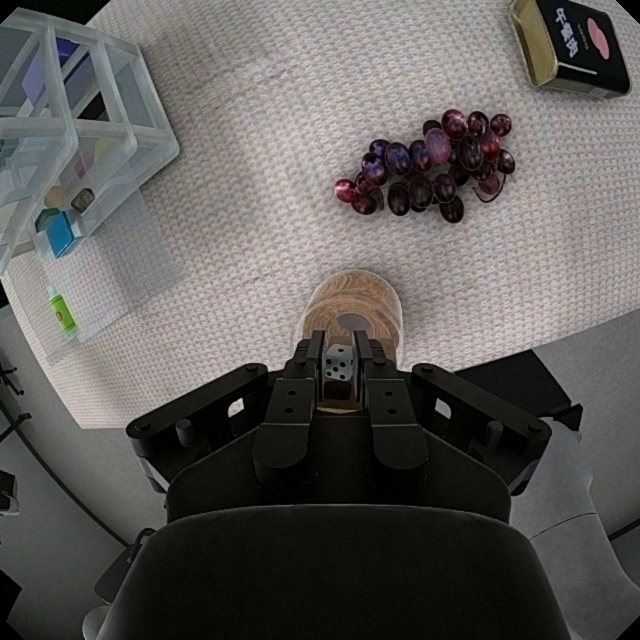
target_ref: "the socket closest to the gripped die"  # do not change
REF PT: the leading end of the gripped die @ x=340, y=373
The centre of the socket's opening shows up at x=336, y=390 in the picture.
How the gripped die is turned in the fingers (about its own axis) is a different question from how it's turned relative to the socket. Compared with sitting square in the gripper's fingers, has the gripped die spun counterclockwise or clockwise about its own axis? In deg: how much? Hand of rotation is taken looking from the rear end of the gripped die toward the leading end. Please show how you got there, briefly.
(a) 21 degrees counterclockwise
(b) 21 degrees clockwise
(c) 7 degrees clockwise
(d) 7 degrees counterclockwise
Across its leading end, its midline runs from x=328, y=370 to x=352, y=376
Square in the fingers, that would run from x=327, y=373 to x=353, y=373
So it's rolled about 21° clockwise
Answer: b
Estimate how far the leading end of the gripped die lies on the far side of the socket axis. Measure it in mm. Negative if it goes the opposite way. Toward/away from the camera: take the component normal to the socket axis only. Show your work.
Leading end at x=340, y=373, socket at x=336, y=390
Gap along the axis ≈ 4.5 mm
Pushed straight in, it lands at x=340, y=380
Its miss has a component of 10.2 px to the far side
Scale that way ≈ 1.06 px/mm
Offset = 10.2 / 1.06 = 9.6 mm
Answer: +9.6
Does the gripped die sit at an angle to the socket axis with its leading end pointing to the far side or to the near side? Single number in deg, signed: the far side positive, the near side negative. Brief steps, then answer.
If it were straight, the gripped die would be seen about 56° from end-on
It's seen about 55° from end-on
Its rear end leans 56 - 55 = 1° to the near side, so its leading end points to the far side
Answer: +1
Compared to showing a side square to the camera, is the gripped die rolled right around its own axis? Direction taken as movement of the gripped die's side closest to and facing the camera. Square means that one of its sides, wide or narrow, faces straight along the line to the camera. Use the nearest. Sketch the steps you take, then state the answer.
Across its leading end, its midline runs from x=328, y=370 to x=352, y=376
Square to the camera, that would run from x=327, y=373 to x=353, y=373
So it's rolled about 20° left
Answer: No
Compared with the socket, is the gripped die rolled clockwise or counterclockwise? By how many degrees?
Clockwise, 14 degrees
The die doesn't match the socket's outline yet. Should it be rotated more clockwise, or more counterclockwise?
It should be rotated more counterclockwise.
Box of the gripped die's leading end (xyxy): [323, 364, 356, 383]
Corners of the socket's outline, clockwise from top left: x=324, y=380, x=352, y=382, x=349, y=400, x=319, y=398
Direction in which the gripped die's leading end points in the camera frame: [0.02, 0.91, 0.42]
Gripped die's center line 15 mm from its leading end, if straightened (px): x=340, y=350
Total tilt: 1 degree
